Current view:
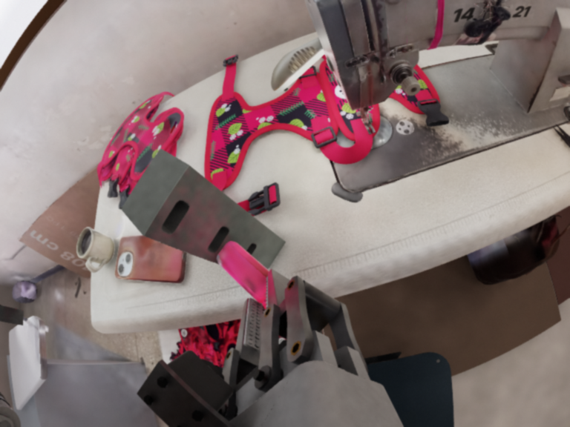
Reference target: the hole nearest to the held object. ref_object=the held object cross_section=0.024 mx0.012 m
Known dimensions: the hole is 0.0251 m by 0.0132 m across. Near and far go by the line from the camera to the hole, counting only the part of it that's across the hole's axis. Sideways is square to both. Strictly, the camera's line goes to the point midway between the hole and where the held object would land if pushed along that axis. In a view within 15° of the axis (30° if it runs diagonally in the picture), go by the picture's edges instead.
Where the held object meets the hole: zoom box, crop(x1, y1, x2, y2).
crop(190, 190, 300, 300)
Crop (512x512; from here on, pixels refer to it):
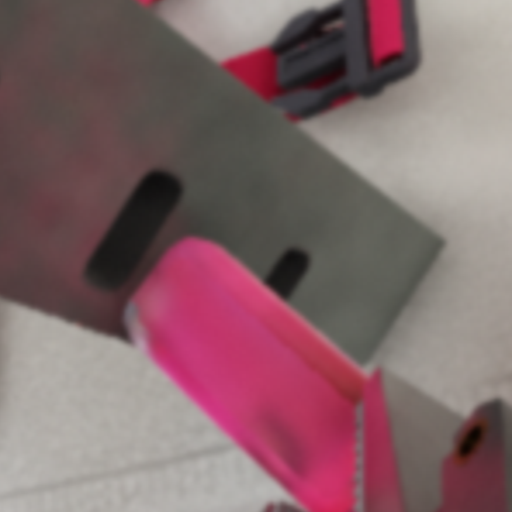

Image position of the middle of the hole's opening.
(133, 230)

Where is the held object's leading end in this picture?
(159, 278)

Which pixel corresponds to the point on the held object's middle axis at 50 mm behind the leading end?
(341, 444)

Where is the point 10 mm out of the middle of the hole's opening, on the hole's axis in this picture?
(169, 257)

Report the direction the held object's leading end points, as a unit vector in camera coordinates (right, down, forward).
[-0.72, -0.50, 0.48]

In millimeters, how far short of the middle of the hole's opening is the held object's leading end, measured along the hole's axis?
5 mm

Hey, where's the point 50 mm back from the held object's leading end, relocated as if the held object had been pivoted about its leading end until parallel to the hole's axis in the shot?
(356, 424)

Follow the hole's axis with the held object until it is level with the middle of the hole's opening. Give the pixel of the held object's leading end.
(143, 265)

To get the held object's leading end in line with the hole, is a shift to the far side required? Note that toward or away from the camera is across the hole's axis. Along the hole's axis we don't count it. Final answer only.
no

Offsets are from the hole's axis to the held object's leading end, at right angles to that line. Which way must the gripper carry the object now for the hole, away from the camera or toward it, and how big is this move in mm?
Toward the camera, 9 mm.

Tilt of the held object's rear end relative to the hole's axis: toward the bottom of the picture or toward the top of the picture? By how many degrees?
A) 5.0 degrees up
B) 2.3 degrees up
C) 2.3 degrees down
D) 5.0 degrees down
D

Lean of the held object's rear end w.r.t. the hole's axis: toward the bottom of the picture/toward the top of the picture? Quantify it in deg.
down, 5.0 degrees

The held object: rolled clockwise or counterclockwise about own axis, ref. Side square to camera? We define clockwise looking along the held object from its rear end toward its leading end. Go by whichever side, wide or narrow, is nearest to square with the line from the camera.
counterclockwise
